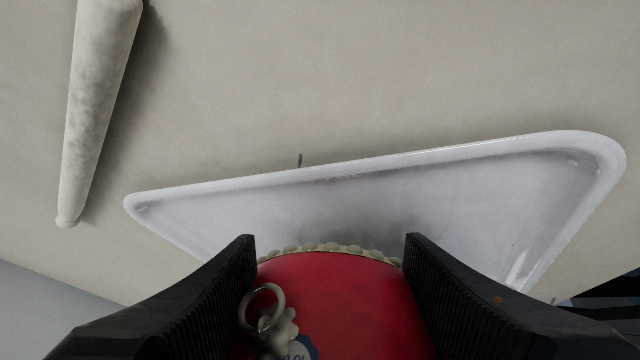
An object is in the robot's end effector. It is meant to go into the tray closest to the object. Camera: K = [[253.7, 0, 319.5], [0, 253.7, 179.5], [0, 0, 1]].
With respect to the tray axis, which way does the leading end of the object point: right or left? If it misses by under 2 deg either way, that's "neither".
neither
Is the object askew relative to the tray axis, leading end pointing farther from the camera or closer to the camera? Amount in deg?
farther, 9 deg
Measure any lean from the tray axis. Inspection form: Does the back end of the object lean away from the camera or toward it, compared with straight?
The back end leans 9° toward the camera.
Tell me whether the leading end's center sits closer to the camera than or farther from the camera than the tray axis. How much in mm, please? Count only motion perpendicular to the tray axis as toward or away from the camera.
closer, 0.7 mm
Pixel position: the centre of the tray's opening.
(339, 259)
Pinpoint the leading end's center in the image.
(336, 287)
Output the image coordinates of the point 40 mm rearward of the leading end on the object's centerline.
(331, 355)
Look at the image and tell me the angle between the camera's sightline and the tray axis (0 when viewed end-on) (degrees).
68 deg
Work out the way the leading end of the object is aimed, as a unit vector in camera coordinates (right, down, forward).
[0.12, -0.66, 0.74]
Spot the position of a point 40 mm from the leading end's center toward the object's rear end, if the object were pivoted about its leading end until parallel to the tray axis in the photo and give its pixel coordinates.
(330, 357)
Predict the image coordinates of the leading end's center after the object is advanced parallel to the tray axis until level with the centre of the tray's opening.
(338, 259)
